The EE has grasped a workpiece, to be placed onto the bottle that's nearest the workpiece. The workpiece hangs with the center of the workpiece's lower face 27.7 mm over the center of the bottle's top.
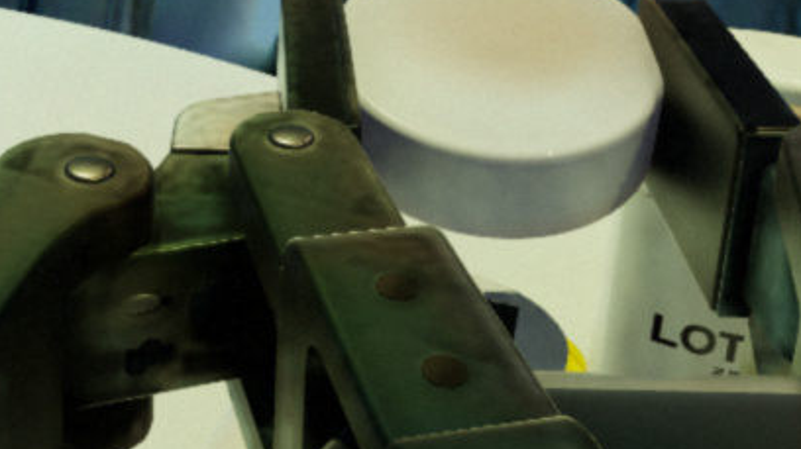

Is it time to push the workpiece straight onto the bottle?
No. Tilt the workpiece's upper end 21° away from the camera, pivoting on its leading end. Shift the workpiece 3 mm left. Then guide it straight on.
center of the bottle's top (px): [430, 324]
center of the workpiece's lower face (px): [485, 123]
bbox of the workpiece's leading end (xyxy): [324, 26, 652, 242]
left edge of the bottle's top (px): [296, 300]
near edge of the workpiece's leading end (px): [473, 239]
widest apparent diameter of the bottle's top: 275 px
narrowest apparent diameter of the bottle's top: 131 px
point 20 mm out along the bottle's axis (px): [449, 178]
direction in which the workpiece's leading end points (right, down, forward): [-0.01, 0.85, 0.53]
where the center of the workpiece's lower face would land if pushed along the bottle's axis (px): [458, 328]
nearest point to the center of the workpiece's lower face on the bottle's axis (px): [457, 120]
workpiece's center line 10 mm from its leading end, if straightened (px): [496, 46]
